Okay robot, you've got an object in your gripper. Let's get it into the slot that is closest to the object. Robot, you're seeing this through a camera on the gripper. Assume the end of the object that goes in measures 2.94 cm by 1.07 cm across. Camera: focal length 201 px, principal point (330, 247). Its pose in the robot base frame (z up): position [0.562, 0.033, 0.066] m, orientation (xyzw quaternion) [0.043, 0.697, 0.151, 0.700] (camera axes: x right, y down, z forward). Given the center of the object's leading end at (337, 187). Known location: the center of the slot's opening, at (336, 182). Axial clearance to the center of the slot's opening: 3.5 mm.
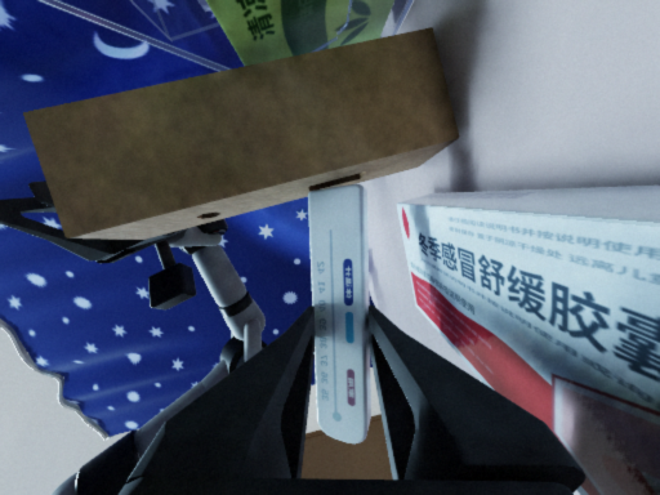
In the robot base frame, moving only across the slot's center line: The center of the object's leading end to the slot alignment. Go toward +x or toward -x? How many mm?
Hard to tell from this view: probably between 1 mm +x and 12 mm +x. A closer look or another angle would help.
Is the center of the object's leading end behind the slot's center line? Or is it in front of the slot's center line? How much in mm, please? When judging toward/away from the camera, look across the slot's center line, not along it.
Hard to tell from this view: probably between 11 mm in front and 0 mm. I'd look again from closer, or from another side.
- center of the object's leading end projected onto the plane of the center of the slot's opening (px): (335, 180)
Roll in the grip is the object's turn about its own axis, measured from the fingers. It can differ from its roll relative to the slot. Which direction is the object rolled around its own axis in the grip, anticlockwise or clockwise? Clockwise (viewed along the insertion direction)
anticlockwise
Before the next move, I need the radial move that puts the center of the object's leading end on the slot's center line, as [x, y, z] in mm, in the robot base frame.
[3.3, 0.4, -0.5]
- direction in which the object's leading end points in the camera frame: [-0.04, -0.99, -0.11]
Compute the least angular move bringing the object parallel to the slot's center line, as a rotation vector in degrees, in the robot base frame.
[-14, -1, 3]
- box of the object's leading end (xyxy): [310, 183, 365, 190]
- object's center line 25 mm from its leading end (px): (339, 236)
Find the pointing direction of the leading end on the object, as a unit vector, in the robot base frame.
[0.04, -0.97, -0.24]
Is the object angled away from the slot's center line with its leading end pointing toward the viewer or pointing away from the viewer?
toward
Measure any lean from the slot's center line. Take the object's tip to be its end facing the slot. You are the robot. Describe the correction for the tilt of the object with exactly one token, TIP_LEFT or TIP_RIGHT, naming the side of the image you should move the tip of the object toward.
TIP_LEFT
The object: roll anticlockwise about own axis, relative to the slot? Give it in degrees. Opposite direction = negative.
28
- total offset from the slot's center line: 3 mm
